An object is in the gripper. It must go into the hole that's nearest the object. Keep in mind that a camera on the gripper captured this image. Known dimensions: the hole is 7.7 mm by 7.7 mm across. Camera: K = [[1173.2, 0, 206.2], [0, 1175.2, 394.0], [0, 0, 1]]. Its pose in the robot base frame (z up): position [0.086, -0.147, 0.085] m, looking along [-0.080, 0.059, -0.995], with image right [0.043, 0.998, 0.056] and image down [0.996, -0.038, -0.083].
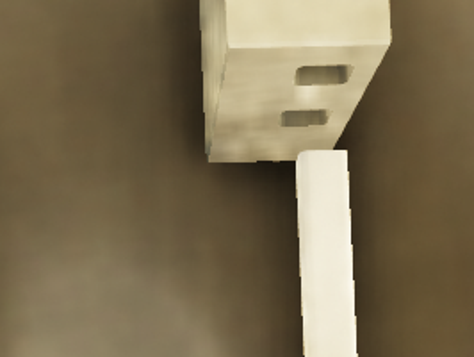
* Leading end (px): (320, 157)
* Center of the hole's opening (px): (304, 118)
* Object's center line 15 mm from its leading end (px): (325, 256)
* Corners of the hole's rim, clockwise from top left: (281, 110), (333, 109), (325, 125), (276, 126)
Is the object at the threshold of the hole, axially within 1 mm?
No
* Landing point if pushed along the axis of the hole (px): (318, 117)
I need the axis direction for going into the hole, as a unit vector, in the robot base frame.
[-1.00, 0.00, 0.00]
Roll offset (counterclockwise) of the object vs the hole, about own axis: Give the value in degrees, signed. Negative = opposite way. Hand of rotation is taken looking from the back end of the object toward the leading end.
0
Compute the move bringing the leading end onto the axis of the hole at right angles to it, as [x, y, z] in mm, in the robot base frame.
[0.0, -2.1, -0.2]
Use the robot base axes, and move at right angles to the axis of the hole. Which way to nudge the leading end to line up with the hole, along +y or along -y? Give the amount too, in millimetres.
2 mm -y
